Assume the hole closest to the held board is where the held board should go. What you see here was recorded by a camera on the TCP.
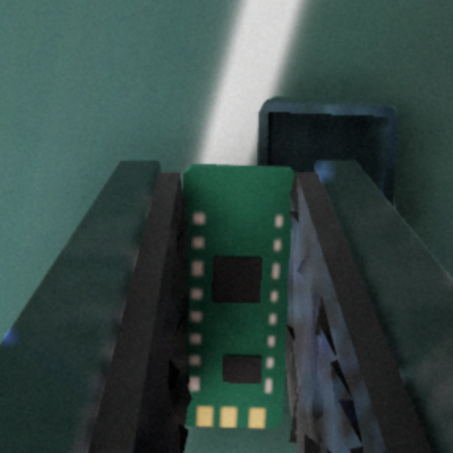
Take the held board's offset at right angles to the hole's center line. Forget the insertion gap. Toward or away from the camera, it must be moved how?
Toward the camera
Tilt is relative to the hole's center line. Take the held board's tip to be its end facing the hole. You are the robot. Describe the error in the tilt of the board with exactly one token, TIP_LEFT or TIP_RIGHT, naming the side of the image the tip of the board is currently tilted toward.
TIP_LEFT
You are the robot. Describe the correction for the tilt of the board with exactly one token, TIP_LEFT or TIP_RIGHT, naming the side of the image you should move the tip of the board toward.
TIP_RIGHT
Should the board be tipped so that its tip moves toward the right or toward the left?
Its tip should move toward the right.
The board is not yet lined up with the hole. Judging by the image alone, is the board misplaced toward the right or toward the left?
Toward the left
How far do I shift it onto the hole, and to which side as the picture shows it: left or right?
7 mm to the right
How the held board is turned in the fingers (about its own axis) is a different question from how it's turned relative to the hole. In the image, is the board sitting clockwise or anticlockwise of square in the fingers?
clockwise
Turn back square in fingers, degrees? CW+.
-2°
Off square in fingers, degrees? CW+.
+2°
